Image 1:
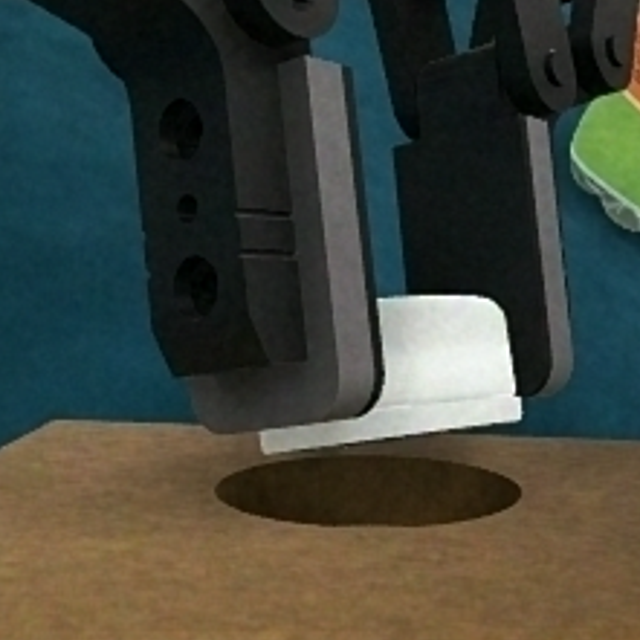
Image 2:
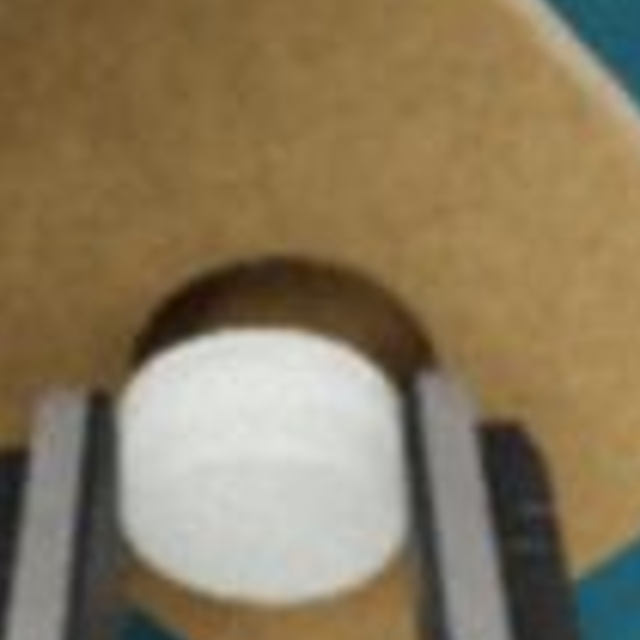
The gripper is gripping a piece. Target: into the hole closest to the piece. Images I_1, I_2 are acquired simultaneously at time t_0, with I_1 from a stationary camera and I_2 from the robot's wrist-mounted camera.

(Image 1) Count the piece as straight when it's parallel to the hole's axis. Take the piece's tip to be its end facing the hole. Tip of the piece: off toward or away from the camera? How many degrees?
Toward, 11°
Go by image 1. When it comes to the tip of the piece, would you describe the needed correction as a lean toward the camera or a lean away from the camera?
Away
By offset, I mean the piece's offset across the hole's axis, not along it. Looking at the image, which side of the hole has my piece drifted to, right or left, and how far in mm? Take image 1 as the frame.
Right, 2 mm
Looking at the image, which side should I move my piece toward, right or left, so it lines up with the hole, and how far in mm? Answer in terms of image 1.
Left, 2 mm
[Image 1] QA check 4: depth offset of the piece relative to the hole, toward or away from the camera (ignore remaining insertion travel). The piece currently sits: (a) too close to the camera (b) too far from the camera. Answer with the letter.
b
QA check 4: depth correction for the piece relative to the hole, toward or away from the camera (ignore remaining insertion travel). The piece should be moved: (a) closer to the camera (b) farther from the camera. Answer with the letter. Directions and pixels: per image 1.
a
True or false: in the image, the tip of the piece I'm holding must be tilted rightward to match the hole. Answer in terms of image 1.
False
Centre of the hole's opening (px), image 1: (373, 487)
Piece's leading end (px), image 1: (397, 441)
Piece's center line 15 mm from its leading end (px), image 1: (382, 320)
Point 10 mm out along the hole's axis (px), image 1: (378, 405)
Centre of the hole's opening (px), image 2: (282, 392)
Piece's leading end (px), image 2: (259, 416)
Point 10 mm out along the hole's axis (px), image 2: (285, 446)
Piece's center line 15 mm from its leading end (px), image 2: (261, 531)
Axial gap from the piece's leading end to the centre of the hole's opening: 5 mm
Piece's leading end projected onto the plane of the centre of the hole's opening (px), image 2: (258, 387)
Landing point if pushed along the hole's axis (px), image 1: (394, 484)
